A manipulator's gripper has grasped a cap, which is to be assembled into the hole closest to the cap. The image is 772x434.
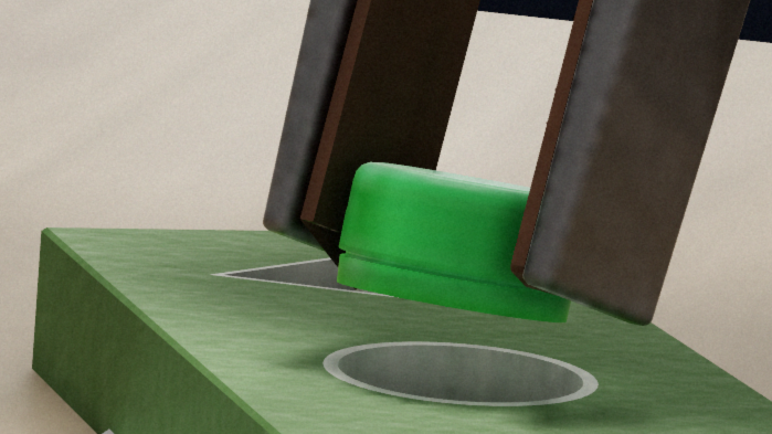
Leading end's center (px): (451, 301)
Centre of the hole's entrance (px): (460, 373)
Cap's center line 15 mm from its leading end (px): (472, 182)
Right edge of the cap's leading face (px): (567, 322)
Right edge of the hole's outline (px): (583, 383)
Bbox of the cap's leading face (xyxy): [336, 280, 567, 322]
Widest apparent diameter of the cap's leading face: 235 px
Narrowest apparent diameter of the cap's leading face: 12 px
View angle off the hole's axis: 77°
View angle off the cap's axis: 87°
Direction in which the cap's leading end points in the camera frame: [-0.17, 0.98, 0.00]
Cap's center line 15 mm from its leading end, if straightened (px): (461, 183)
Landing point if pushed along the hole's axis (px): (445, 378)

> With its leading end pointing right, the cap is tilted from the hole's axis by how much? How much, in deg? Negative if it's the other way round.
-5

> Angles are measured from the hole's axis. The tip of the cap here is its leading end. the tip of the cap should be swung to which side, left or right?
right

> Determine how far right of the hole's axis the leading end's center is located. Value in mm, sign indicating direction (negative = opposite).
-2

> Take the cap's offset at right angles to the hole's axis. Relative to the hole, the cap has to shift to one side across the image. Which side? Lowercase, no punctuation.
right

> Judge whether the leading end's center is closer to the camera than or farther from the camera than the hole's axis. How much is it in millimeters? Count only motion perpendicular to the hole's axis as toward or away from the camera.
Closer, 4 mm

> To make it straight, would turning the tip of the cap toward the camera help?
No
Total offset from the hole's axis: 4 mm
